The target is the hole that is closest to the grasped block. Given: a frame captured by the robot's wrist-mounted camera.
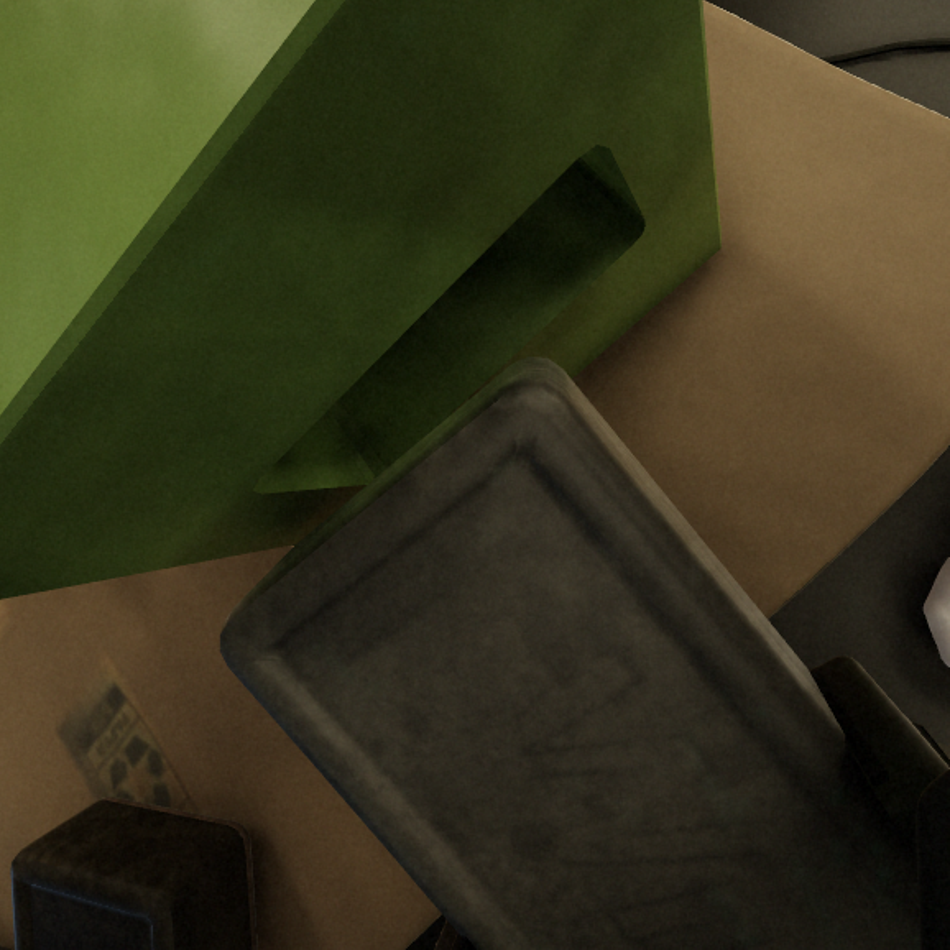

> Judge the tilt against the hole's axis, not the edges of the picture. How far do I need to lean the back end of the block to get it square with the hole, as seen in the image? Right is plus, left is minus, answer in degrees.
-2.8°
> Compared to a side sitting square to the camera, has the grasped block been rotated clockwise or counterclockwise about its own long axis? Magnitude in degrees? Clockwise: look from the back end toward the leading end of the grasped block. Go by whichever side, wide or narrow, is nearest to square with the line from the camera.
20.7° counterclockwise
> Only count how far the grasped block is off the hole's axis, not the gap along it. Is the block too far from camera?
Yes
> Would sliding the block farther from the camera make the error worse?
Yes
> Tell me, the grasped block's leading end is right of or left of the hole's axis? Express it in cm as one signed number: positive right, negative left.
-1.74
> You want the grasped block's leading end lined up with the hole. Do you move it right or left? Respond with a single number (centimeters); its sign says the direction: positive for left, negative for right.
-1.74
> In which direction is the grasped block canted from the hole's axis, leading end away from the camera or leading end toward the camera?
Toward
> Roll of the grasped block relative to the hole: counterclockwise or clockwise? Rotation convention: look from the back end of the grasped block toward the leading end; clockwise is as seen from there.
Clockwise
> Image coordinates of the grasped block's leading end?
[379, 474]
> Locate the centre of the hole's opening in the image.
[458, 354]
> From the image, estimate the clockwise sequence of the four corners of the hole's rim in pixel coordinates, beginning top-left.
[607, 127], [648, 230], [373, 485], [244, 494]
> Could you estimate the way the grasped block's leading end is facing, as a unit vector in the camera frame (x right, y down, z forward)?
[-0.64, -0.77, -0.05]
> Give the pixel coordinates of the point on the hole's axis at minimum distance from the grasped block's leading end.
[485, 386]
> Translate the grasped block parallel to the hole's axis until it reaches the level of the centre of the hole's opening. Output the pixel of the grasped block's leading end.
[356, 441]
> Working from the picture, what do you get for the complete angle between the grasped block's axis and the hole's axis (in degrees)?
21.7
